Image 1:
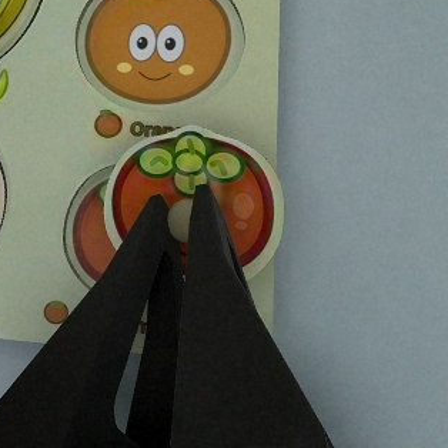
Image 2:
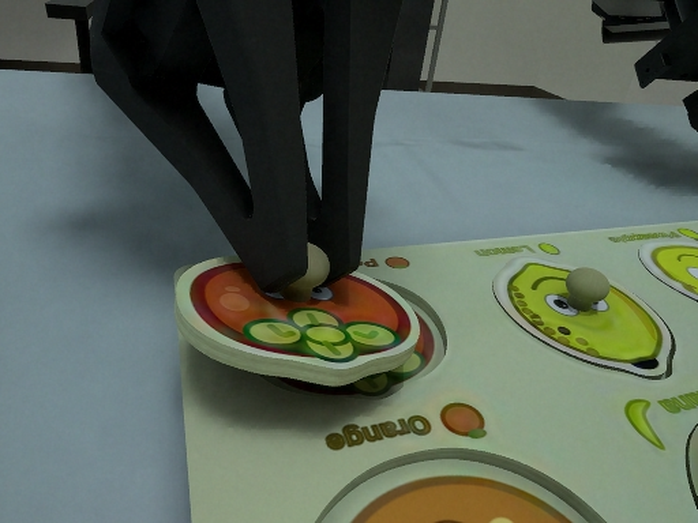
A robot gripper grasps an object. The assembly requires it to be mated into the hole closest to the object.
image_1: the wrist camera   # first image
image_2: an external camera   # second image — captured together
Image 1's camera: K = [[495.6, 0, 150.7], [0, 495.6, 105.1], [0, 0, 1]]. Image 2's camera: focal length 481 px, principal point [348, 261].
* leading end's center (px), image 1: [191, 206]
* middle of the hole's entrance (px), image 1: [145, 233]
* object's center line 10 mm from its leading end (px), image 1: [183, 210]
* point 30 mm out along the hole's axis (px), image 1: [132, 240]
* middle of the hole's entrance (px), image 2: [344, 326]
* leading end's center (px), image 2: [302, 315]
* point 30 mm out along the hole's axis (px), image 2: [357, 225]
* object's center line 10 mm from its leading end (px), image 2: [311, 275]
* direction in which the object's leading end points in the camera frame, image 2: [-0.24, 0.90, 0.36]
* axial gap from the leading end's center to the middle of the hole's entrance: 13.9 mm
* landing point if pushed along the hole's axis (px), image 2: [298, 361]
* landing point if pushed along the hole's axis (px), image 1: [192, 205]

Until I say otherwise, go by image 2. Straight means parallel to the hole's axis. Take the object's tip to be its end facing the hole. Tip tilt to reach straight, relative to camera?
10° away from the camera.

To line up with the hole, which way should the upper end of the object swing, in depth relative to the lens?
Toward the lens

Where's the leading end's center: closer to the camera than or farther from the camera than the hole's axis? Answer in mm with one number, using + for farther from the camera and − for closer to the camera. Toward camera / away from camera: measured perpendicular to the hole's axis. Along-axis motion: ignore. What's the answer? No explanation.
-14.4

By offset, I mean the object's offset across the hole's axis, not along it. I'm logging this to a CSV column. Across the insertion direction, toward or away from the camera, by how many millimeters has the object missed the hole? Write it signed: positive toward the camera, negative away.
14.4

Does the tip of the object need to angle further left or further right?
Further right

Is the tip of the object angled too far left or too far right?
Too far left
